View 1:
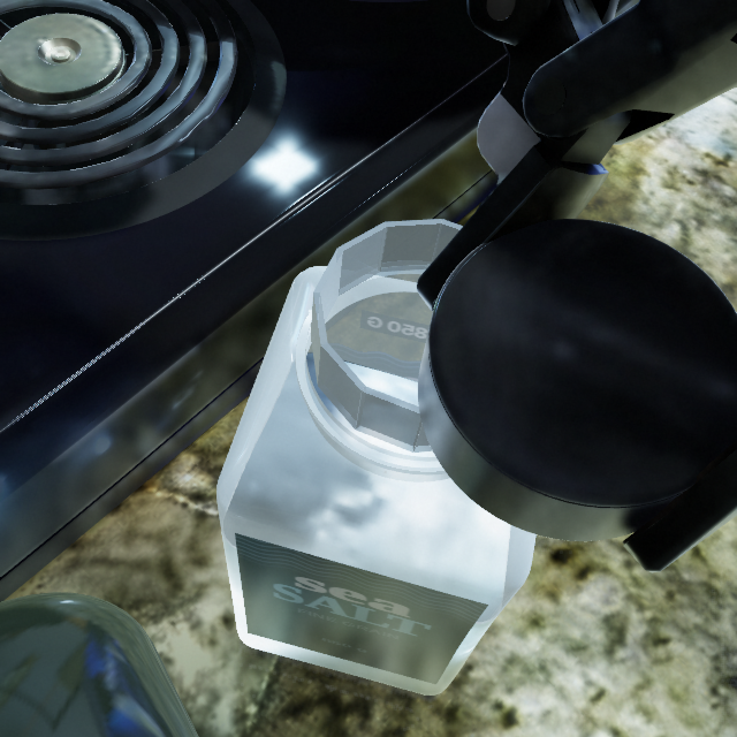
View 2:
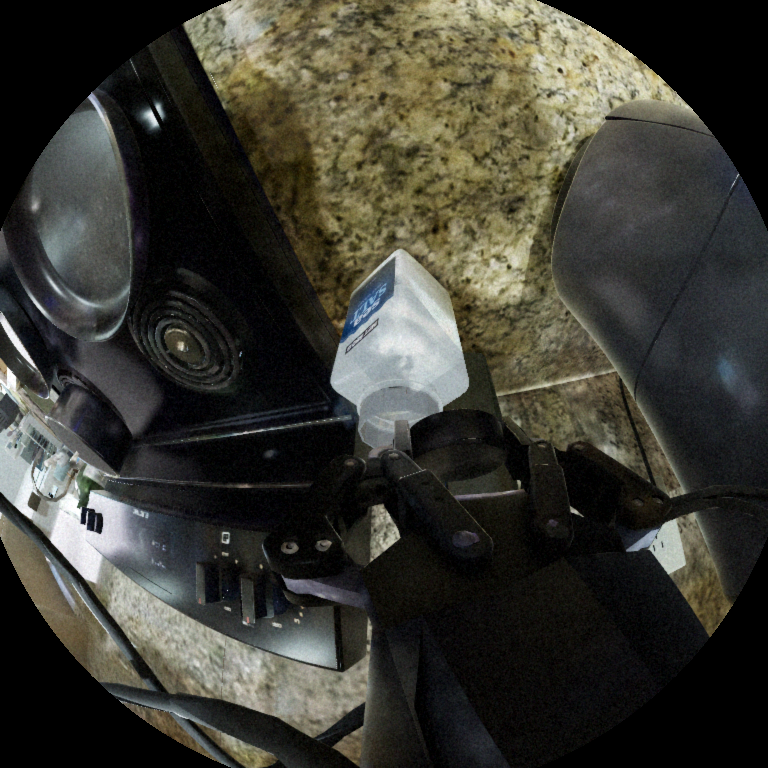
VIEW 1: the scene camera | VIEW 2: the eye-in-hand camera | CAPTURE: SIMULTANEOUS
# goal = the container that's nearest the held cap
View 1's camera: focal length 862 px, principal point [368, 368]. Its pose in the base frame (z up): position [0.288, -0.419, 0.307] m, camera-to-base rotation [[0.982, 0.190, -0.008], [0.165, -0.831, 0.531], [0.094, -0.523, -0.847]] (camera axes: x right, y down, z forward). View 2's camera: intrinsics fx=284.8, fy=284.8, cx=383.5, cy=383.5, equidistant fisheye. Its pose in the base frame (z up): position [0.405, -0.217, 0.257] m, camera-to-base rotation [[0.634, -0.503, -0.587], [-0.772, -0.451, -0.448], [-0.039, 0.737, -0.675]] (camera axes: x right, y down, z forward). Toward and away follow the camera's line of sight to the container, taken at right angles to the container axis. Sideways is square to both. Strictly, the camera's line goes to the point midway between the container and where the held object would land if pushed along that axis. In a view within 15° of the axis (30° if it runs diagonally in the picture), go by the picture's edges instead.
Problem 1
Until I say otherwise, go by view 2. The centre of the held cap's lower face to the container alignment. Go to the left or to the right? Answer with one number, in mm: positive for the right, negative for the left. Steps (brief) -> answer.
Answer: Leading end at [454, 435], container at [399, 434]
Gap along the axis ≈ 5.4 mm
Pushed straight on, it lands at [453, 427]
Its miss has a component of 54.5 px to the right
Scale that way ≈ 1.7 px/mm
Offset = 54.5 / 1.7 = 32.1 mm
=> -32.1
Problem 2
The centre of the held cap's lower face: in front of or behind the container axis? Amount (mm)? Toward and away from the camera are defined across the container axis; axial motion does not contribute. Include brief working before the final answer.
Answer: View 2: leading end at [454, 435], container at [399, 434]
View 1: leading end at [564, 398], container at [434, 309]
Let g be the gap along the axis, d the offset away from view 2's camera, and s the offset to the right in view 2
s ≈ 32.0 mm
In view 2 it looks 0.6 mm out along the axis: 0.84 g + 0.53 d - 0.06 s = 0.6
In view 1 it looks -9.7 mm out along the axis: 0.6 g - 0.64 d - 0.48 s = -9.7
Solving: g = 5.4 mm, d = -3.8 mm
=> In front, 3.8 mm
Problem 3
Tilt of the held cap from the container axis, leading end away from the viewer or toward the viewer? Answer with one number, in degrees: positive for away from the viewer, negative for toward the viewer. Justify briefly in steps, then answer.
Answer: If it were straight, the held cap would be seen about 58° from end-on
It's seen about 63° from end-on
Its tail end leans 63 - 58 = 5° away from the viewer, so its leading end points toward the viewer
=> -5
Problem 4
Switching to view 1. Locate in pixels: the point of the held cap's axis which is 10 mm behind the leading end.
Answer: [578, 373]
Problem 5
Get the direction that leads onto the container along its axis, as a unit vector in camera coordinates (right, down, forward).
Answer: [-0.09, 0.52, 0.85]
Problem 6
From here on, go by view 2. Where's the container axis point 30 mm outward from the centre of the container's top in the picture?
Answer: [399, 480]
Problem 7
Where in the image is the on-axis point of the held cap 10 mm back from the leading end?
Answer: [456, 450]
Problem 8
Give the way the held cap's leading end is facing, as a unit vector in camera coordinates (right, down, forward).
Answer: [0.02, -0.78, 0.62]
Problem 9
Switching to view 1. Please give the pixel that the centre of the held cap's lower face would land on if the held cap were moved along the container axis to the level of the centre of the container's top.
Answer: [556, 412]
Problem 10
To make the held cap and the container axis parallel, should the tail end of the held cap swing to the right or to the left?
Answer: Right
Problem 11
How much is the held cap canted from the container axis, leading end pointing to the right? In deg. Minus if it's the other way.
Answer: +2
